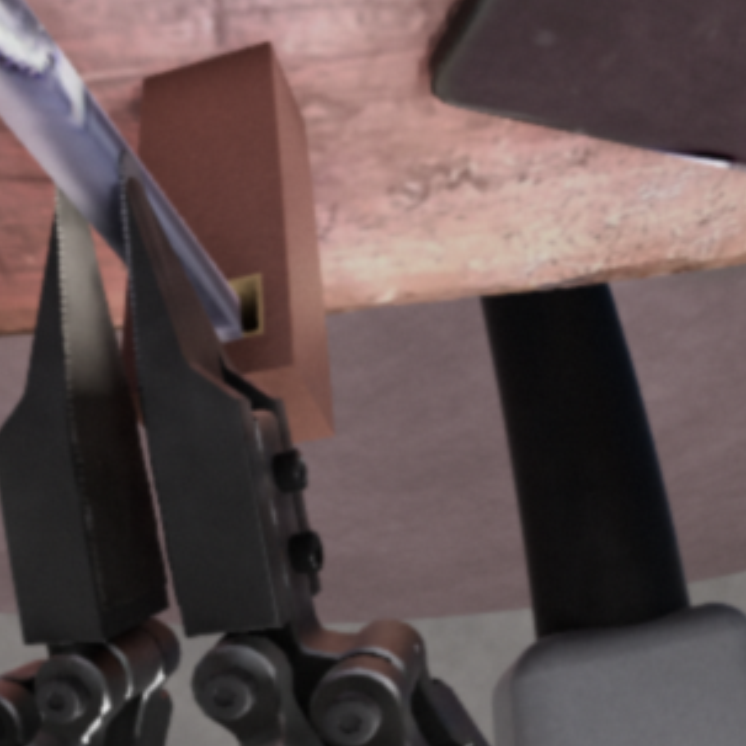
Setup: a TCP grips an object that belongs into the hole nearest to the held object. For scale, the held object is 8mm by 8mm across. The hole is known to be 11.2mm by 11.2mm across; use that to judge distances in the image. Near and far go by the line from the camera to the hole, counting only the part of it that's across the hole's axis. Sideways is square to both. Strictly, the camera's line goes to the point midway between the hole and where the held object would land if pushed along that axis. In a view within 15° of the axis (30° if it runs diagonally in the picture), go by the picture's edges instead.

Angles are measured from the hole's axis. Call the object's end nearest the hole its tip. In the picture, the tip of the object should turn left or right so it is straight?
left
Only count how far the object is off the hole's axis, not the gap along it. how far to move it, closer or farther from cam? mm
farther, 5.1 mm
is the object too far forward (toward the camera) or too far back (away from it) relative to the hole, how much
too far forward, 5.1 mm
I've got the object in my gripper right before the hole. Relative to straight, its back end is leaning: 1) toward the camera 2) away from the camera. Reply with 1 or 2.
1
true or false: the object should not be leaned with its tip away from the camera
true
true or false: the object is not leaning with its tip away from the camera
false
